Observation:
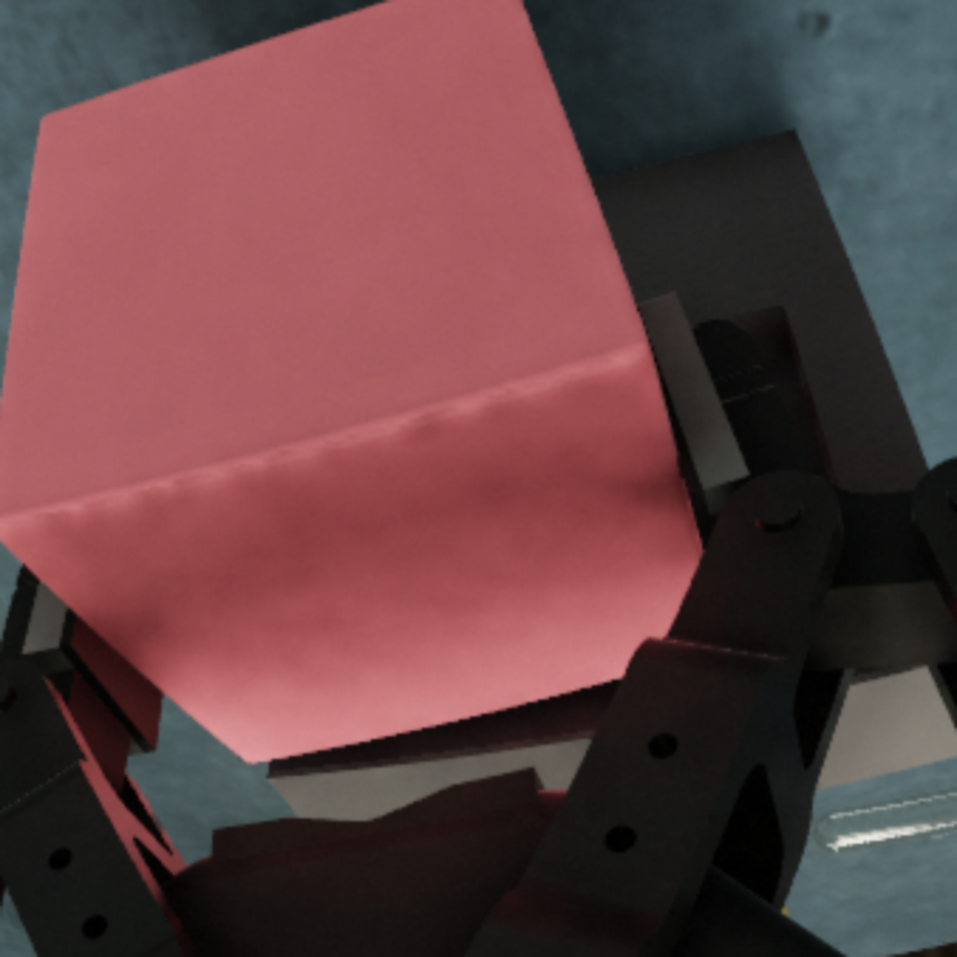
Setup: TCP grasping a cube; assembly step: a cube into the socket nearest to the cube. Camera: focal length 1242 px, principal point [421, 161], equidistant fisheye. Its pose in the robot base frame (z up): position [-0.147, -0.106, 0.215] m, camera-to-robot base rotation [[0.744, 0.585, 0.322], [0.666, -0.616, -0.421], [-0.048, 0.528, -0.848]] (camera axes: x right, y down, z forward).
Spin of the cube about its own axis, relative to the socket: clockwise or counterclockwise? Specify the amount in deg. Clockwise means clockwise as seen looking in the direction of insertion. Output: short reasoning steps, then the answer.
Across its leading end, its midline runs from [237, 571] to [663, 457]
Matched to the socket, that would run from [237, 550] to [668, 478]
So it's rolled about 6° counterclockwise
=> 6° counterclockwise
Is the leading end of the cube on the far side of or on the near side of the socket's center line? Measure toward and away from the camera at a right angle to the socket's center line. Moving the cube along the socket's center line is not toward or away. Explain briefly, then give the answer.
Leading end at [445, 519], socket at [610, 482]
Gap along the axis ≈ 9.4 mm
Pushed straight in, it lands at [462, 556]
Its miss has a component of 15.5 px to the near side
Scale that way ≈ 4.45 px/mm
Offset = 15.5 / 4.45 = 3.5 mm
=> Near side
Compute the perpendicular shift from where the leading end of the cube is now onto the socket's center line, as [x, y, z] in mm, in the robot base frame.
[12.6, 21.5, -10.0]
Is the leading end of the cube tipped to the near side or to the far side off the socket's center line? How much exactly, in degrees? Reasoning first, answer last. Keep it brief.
If it were straight, the cube would be seen about 45° from end-on
It's seen about 34° from end-on
Its rear end leans 45 - 34 = 11° to the near side, so its leading end points to the far side
=> 11° to the far side
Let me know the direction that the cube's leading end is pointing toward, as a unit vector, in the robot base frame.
[0.83, -0.52, -0.19]
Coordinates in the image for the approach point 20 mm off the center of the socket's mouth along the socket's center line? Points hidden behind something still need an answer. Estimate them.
[583, 396]
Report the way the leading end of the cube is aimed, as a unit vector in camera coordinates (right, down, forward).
[0.28, 0.71, 0.65]
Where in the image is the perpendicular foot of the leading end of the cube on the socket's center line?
[598, 443]
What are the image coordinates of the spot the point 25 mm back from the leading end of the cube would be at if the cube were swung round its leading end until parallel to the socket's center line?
[394, 407]
